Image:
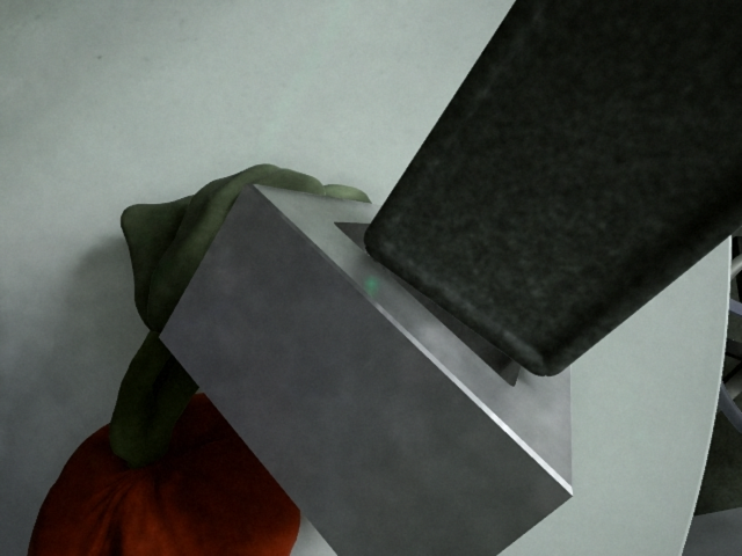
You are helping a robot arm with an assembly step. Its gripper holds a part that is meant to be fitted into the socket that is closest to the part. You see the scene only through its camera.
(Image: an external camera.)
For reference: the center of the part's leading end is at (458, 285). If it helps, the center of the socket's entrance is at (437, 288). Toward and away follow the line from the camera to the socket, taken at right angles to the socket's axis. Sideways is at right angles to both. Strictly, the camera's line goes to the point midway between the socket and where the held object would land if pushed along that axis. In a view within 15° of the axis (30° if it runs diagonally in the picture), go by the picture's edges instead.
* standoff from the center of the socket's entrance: 4 mm
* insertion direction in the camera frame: [-0.57, 0.75, 0.34]
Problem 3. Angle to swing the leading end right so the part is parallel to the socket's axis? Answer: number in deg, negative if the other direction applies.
0
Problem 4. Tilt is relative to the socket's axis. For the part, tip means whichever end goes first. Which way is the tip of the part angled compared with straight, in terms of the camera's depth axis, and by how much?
Away from the camera, 10°
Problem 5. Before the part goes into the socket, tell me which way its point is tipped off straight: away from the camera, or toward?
Away
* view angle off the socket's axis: 75°
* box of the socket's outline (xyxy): [329, 220, 529, 388]
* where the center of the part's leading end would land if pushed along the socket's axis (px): (447, 297)
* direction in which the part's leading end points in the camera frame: [-0.50, 0.71, 0.50]
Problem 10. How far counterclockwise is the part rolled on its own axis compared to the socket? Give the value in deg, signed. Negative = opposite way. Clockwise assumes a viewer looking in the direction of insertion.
15
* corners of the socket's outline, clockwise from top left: (329, 220), (389, 224), (529, 345), (513, 388)
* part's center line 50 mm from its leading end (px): (628, 88)
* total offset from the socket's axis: 3 mm
